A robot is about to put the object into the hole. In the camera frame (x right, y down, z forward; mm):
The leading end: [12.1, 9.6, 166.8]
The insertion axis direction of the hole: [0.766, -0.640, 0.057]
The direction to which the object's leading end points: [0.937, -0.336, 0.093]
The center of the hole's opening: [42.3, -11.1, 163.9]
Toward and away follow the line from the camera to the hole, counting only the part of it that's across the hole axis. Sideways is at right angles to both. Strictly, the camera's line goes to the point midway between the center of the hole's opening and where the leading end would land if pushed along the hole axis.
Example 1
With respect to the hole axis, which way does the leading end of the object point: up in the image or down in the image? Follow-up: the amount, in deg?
down, 20°
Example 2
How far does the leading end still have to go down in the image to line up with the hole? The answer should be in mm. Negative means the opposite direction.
4.0
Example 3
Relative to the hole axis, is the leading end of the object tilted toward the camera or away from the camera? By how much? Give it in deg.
away, 5°
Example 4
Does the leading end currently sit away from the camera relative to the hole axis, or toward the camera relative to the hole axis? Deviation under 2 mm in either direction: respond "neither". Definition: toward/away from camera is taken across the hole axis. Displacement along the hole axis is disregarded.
away
